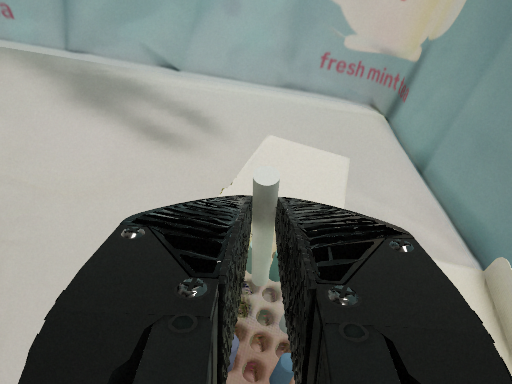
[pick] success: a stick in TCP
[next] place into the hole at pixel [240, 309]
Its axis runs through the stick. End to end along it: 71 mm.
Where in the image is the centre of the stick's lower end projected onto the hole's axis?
[248, 283]

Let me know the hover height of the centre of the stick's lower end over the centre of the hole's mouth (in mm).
22

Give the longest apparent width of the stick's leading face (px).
17

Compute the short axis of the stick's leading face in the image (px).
16

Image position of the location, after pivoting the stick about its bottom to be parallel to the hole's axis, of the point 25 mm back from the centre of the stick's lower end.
[271, 243]

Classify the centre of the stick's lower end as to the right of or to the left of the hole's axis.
right

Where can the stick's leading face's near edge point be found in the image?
[257, 286]

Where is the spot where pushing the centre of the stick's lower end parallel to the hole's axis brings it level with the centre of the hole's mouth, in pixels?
[251, 305]

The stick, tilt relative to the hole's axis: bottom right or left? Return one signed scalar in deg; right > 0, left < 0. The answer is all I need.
+7

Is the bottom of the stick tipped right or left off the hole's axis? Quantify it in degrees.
7° right

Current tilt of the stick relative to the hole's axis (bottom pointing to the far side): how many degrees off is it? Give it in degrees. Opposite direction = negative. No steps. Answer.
+12

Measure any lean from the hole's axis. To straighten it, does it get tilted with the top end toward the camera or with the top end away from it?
Top away

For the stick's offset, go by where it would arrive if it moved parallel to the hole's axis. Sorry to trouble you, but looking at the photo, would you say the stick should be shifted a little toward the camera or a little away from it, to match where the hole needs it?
toward

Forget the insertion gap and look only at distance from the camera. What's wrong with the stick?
Too far from the camera.

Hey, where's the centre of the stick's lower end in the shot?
[259, 278]

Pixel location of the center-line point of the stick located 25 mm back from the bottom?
[261, 250]
